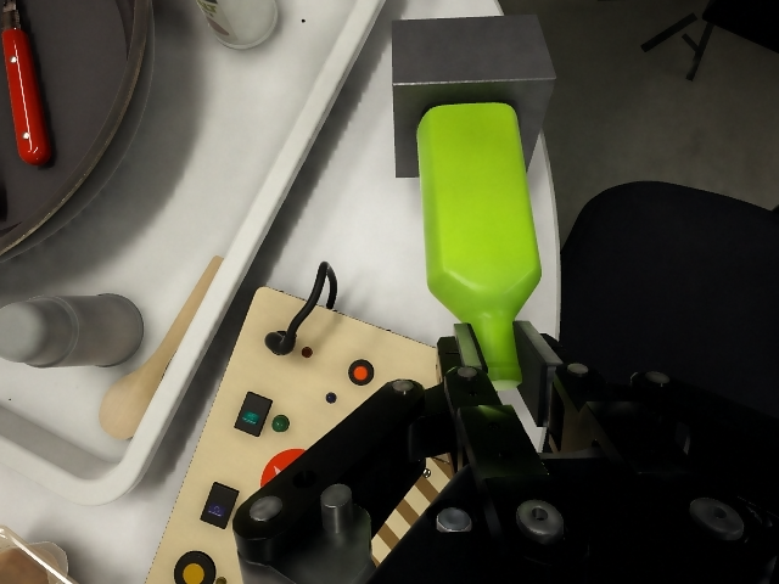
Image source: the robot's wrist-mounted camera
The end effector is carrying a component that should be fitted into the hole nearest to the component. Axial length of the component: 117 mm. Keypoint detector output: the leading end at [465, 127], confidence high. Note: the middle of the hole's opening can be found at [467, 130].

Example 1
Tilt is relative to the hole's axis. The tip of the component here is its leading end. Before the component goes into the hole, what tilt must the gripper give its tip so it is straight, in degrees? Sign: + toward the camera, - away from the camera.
-8°
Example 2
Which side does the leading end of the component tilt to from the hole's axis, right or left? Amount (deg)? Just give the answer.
Right, 1°
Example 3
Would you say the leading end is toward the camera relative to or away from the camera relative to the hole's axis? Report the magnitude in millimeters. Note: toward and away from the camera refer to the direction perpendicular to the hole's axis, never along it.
Toward, 5.4 mm
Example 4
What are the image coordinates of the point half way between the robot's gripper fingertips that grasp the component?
[487, 347]
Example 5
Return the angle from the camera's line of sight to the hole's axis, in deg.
40°
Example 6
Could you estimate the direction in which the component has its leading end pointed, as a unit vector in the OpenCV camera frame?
[-0.02, -0.92, 0.38]
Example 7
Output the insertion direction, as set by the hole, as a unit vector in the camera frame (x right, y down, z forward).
[0.00, -0.86, 0.51]
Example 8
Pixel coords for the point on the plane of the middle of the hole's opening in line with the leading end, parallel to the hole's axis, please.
[465, 121]
